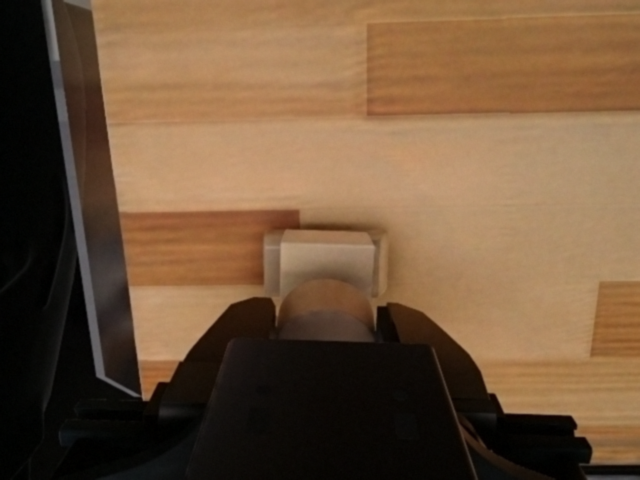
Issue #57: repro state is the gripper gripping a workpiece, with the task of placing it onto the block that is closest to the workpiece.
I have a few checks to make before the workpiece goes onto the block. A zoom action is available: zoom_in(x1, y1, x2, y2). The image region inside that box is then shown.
zoom_in(240, 210, 440, 410)
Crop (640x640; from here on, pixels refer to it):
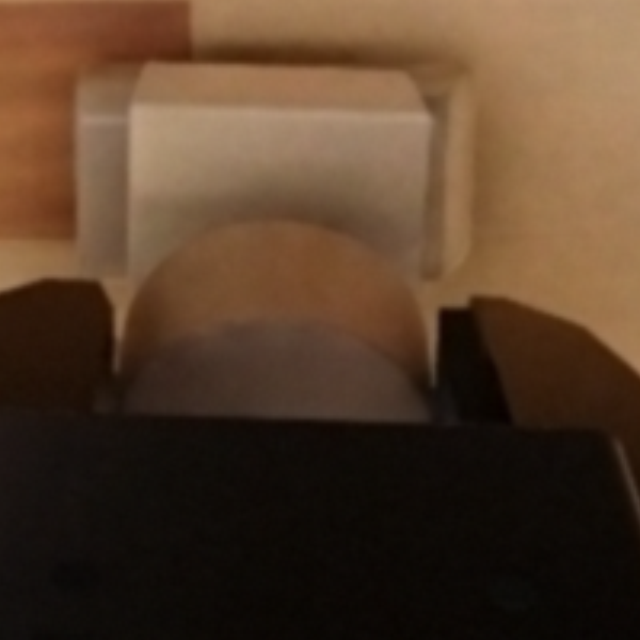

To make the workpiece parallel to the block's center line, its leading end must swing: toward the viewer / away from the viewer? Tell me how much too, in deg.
away, 12°

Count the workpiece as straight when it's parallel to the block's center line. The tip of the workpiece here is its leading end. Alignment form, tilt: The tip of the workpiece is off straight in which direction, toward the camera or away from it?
The tip is off straight by 12° toward the camera.

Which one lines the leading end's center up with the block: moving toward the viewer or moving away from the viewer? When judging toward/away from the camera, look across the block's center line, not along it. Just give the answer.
toward

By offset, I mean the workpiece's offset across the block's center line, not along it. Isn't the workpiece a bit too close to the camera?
No

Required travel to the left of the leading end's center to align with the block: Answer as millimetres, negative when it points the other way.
0.4

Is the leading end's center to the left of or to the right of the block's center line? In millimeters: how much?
right, 0.4 mm

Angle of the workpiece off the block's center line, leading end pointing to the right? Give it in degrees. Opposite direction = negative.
-1

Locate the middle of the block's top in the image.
(275, 251)

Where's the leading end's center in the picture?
(274, 346)

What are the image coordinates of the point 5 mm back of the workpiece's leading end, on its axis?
(274, 381)

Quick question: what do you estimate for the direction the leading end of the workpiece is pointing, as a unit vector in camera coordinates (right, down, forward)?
[0.02, -0.47, 0.88]

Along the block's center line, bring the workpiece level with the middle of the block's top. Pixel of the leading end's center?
(278, 272)

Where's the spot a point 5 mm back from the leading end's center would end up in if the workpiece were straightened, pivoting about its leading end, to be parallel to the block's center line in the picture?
(273, 370)
